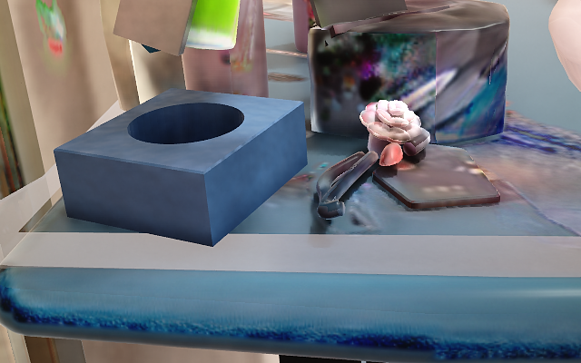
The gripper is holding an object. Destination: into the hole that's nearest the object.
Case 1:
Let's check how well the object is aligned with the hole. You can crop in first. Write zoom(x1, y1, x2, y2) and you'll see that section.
zoom(20, 0, 280, 260)
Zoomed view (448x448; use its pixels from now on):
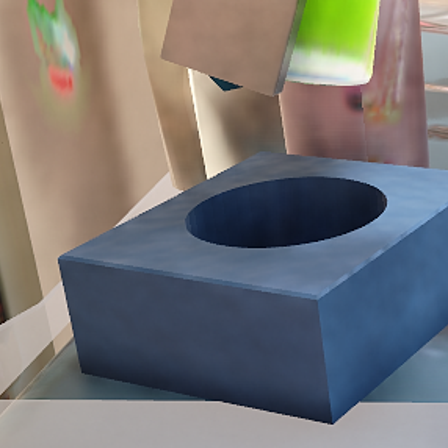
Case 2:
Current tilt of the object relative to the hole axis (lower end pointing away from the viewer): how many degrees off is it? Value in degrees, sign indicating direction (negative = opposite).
-5
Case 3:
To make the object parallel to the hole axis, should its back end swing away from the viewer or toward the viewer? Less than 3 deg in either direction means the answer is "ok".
toward
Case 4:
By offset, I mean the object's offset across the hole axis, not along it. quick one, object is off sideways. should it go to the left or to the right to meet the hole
to the left
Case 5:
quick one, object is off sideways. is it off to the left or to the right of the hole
to the right
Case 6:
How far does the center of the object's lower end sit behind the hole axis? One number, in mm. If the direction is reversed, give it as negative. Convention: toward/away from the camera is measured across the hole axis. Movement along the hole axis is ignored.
-0.2
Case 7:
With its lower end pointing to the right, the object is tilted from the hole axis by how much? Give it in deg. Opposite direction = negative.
-15
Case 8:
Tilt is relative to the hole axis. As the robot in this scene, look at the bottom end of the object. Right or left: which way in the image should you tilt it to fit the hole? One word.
right
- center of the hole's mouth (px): [286, 210]
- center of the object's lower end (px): [272, 64]
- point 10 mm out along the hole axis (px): [281, 166]
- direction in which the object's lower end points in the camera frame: [-0.19, 0.94, 0.30]
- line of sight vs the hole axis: 71 deg
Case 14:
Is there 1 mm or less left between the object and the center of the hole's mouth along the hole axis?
no
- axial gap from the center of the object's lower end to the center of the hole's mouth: 31.9 mm
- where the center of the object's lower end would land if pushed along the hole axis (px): [291, 209]
